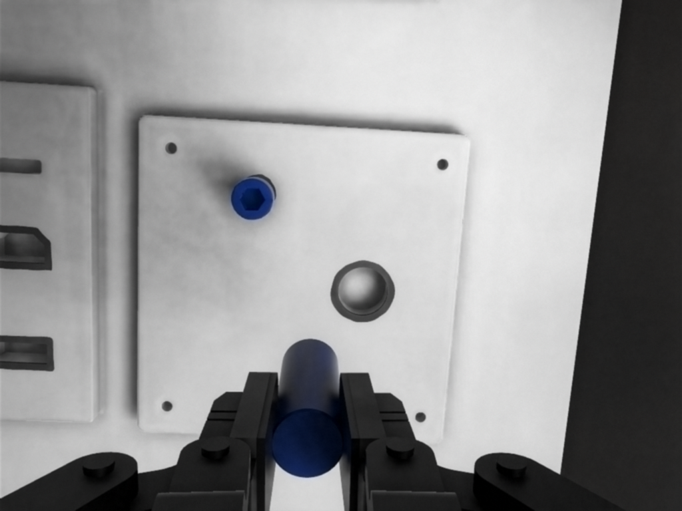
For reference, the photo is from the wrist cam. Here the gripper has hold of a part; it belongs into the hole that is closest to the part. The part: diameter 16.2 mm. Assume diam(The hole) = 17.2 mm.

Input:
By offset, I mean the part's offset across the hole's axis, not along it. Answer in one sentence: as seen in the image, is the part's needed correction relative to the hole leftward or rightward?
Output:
Its needed correction is rightward.
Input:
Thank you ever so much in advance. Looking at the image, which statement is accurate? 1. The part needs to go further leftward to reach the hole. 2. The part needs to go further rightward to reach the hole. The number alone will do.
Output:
2
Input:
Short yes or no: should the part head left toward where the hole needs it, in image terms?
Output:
No
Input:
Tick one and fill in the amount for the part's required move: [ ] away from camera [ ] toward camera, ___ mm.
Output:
Toward camera, 11.0 mm
